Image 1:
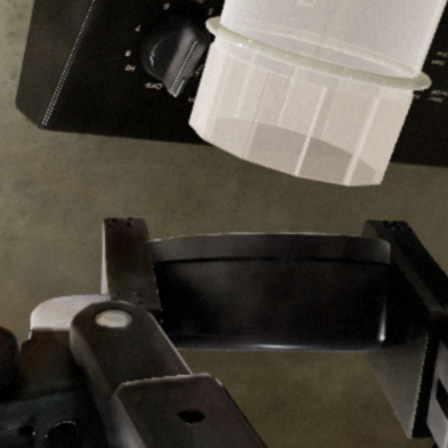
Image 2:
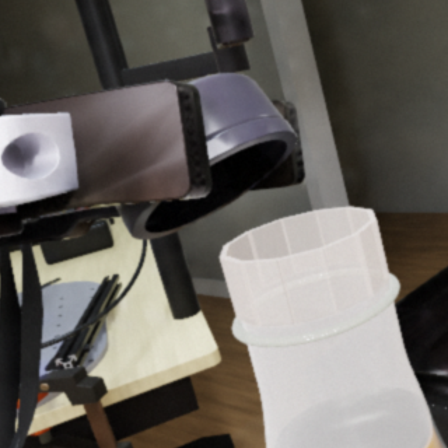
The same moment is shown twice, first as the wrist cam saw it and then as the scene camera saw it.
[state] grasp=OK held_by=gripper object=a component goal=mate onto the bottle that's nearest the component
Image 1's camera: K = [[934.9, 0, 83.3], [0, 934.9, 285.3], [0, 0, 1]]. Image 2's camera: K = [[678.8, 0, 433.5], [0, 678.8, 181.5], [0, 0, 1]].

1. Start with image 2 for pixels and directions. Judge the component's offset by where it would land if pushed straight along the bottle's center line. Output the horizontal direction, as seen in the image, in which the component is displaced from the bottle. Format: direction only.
left
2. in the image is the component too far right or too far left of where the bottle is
too far left
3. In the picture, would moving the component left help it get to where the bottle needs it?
No
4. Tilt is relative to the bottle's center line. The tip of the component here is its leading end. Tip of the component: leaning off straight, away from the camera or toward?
Toward
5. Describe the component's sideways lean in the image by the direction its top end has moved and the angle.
Left, 18°
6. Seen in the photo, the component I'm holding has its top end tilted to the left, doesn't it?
Yes
